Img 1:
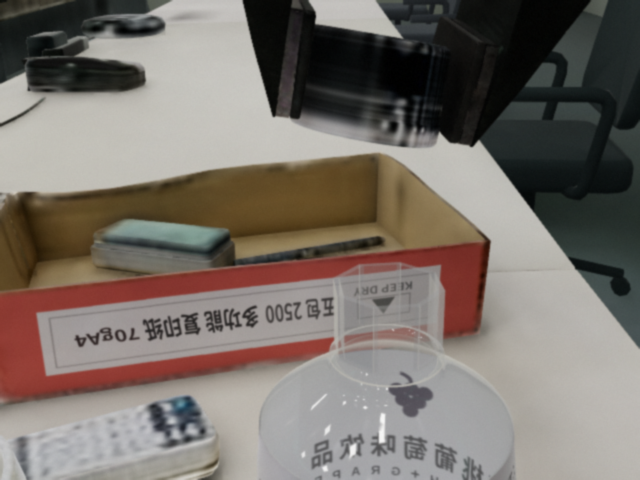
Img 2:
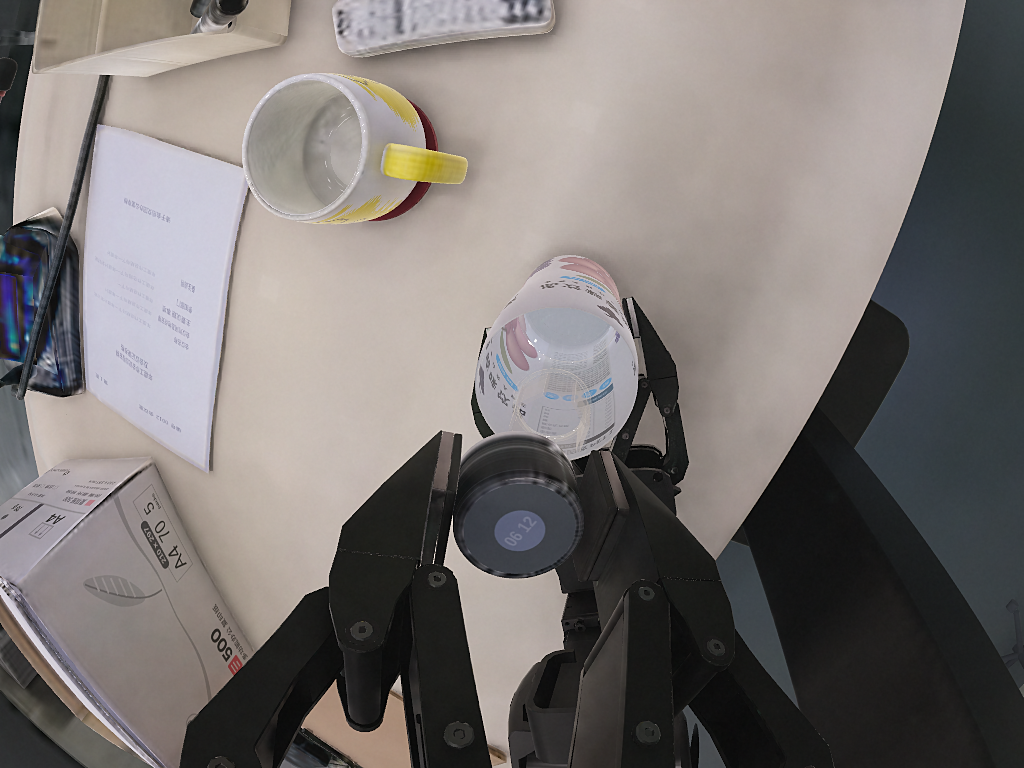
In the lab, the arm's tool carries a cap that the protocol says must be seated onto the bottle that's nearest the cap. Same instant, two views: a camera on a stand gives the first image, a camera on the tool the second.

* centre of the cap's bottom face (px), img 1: (362, 132)
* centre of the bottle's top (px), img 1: (388, 283)
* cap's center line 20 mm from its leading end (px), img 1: (380, 36)
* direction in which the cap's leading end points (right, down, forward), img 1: [-0.17, 0.95, 0.26]
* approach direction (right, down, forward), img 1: [0.02, 0.93, 0.38]
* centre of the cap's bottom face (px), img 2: (513, 486)
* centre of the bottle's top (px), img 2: (548, 429)
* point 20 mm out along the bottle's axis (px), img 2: (542, 461)
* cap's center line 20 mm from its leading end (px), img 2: (520, 531)
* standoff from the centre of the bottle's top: 36 mm
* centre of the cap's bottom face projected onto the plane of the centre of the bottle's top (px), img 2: (530, 423)
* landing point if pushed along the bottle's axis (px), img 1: (362, 284)

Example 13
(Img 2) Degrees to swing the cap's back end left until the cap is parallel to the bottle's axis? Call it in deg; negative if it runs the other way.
12

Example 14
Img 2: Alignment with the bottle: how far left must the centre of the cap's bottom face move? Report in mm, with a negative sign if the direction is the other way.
-6

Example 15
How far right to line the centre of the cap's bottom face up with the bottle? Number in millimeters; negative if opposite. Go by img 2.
6

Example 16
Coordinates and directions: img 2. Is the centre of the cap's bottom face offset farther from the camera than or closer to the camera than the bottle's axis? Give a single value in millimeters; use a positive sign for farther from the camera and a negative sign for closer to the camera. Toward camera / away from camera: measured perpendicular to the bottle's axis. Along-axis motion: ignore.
-1

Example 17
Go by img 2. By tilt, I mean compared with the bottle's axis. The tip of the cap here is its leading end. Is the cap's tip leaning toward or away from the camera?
It's leaning away from the camera.
